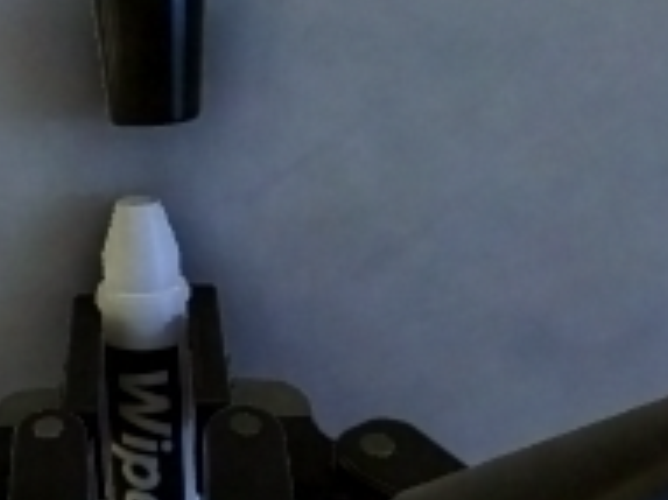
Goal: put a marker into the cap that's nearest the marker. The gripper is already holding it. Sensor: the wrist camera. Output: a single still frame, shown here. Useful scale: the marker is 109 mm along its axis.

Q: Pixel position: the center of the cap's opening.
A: [154, 118]
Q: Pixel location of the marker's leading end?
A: [138, 200]
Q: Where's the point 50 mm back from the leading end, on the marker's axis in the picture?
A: [150, 439]
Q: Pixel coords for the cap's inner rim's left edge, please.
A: [113, 121]
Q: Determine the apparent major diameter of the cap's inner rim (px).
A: 83 px
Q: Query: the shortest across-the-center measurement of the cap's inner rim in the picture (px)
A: 14 px
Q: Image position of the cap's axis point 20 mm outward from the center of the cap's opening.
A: [160, 225]
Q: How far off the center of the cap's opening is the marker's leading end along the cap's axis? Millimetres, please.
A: 16 mm
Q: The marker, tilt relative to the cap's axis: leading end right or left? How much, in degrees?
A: 0 degrees
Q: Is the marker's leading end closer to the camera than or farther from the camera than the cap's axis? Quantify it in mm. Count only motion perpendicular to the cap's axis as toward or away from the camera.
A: Can't tell exactly from this view: probably between 0 mm and 16 mm farther. A closer look or another angle would help.
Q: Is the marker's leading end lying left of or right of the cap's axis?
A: Left
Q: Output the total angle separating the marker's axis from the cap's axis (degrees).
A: 1 degree
